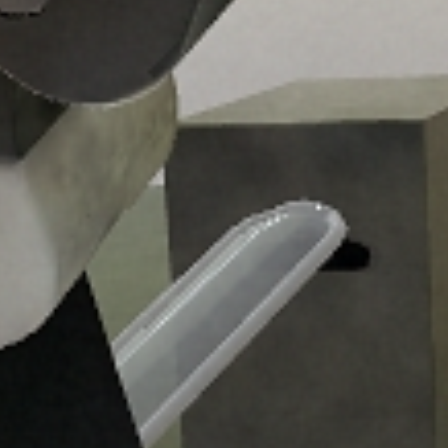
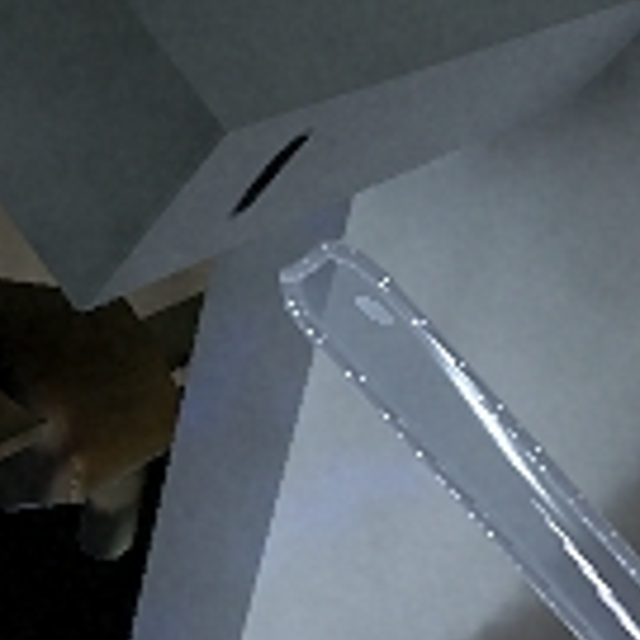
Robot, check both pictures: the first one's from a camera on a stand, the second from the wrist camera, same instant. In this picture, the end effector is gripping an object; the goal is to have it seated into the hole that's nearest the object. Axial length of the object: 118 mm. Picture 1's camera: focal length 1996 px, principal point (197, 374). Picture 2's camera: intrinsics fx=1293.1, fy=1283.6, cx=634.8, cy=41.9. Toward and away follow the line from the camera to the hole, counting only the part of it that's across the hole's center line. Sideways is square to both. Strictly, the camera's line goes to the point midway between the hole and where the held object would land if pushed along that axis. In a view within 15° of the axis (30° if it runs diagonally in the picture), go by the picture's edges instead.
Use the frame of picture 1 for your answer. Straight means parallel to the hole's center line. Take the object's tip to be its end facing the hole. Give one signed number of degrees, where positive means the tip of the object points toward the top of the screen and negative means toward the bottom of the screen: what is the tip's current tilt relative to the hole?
9.9
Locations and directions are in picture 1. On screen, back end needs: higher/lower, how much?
Higher, 9.9°
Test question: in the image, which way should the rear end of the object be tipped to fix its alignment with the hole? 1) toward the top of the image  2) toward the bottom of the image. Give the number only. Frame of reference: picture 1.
1
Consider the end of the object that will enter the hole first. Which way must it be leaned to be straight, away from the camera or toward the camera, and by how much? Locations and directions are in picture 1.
Away from the camera, 17.0°
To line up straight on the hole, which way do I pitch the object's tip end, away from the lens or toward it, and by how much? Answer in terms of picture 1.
Away from the lens, 17.0°
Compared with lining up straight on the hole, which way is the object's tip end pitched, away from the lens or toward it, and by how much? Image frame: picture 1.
Toward the lens, 17.0°
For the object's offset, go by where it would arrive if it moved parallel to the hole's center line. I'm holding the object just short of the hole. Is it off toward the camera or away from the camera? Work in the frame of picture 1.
It's off toward the camera.
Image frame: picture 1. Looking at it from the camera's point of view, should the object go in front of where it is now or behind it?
behind
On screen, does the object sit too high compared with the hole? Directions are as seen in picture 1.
Yes
